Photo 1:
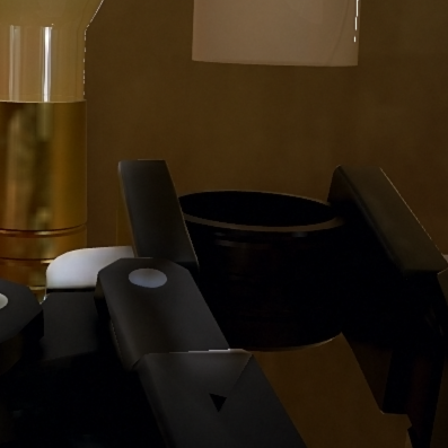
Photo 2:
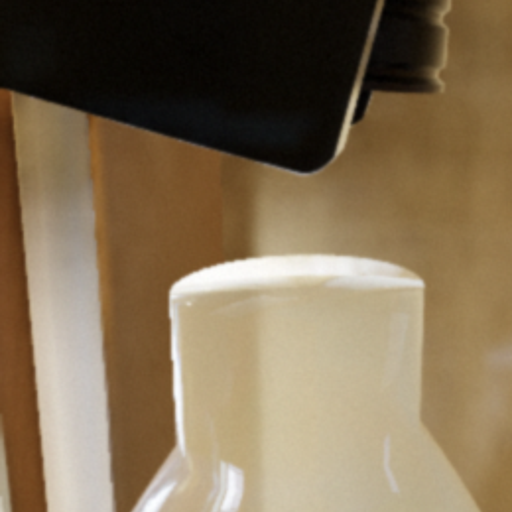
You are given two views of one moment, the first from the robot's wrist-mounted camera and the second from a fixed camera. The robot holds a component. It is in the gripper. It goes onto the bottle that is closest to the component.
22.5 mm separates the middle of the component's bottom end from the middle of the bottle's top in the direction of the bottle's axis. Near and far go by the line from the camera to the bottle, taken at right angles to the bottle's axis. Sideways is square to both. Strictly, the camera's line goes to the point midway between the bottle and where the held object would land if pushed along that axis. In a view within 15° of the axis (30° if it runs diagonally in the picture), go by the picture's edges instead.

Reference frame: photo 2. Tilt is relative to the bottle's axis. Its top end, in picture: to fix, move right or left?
left
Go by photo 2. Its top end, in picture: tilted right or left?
right
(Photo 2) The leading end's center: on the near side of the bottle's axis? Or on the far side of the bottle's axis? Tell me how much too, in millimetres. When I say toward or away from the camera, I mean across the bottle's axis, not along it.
2.2 mm to the near side
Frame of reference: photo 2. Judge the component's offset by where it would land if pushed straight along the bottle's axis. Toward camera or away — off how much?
2.2 mm toward the camera.
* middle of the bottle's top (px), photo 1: (273, 62)
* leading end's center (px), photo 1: (253, 207)
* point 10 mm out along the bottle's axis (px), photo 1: (270, 126)
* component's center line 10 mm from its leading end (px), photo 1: (250, 270)
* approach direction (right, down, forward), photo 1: [0.03, -1.00, -0.10]
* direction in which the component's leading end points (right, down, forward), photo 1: [0.03, -0.99, -0.14]
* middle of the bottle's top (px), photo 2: (305, 285)
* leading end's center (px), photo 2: (289, 74)
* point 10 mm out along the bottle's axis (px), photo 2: (304, 195)
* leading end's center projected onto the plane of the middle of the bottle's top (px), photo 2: (290, 291)
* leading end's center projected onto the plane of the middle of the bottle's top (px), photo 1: (259, 62)
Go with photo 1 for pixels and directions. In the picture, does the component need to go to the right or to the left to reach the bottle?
It needs to go to the right.
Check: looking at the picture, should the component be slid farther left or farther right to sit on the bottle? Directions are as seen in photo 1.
Farther right
